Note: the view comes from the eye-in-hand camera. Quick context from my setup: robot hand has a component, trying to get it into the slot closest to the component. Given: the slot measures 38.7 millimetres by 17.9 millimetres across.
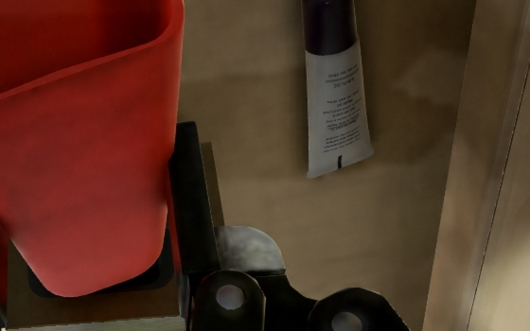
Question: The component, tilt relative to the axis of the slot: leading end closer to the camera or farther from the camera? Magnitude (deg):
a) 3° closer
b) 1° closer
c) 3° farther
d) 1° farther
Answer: a
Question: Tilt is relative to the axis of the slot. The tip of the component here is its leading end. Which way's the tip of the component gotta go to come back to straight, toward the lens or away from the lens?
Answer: Away
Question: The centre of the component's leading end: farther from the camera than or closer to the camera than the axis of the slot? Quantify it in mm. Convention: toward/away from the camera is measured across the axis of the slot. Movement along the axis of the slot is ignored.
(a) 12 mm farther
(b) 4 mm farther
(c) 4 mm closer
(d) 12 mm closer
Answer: c
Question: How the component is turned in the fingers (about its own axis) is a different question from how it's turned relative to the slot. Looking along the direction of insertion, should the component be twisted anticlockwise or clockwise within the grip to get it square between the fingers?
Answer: clockwise
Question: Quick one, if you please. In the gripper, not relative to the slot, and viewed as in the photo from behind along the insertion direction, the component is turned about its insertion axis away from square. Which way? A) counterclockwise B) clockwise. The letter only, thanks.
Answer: A
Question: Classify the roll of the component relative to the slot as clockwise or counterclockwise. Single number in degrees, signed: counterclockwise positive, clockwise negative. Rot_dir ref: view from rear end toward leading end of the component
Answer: 15
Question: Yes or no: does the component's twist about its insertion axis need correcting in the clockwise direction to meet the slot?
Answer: Yes
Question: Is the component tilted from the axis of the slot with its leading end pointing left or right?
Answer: Right
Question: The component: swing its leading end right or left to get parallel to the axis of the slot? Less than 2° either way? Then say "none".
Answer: Left
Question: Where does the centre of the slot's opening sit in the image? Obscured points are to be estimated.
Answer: (100, 260)
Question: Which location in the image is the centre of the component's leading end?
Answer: (102, 266)
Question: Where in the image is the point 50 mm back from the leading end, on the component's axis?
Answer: (84, 194)
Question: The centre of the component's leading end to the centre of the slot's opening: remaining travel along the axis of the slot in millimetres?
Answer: 4 mm
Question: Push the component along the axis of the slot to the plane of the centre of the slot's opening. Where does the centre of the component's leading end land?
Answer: (102, 271)
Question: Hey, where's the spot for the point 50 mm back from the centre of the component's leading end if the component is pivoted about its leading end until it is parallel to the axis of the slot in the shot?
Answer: (94, 203)
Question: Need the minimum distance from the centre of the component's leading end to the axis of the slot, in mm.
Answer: 4 mm
